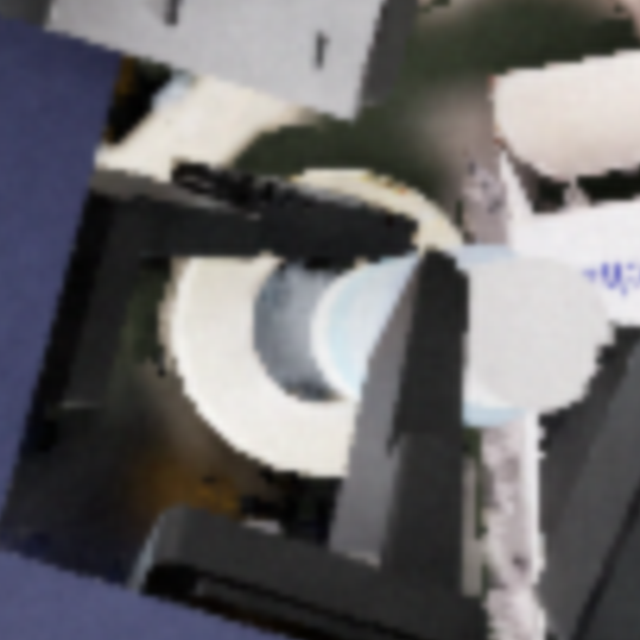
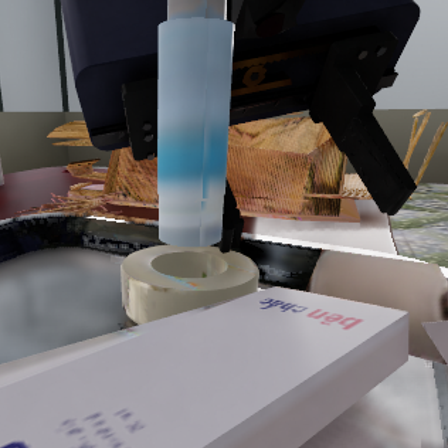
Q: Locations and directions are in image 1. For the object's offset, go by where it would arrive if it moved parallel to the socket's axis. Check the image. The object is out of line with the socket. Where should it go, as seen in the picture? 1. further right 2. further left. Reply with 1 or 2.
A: 2
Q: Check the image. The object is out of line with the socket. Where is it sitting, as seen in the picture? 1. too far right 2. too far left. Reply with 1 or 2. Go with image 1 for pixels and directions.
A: 1
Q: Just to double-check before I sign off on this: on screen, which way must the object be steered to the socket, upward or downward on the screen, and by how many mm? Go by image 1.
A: Upward, 2 mm
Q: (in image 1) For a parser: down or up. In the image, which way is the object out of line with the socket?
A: down
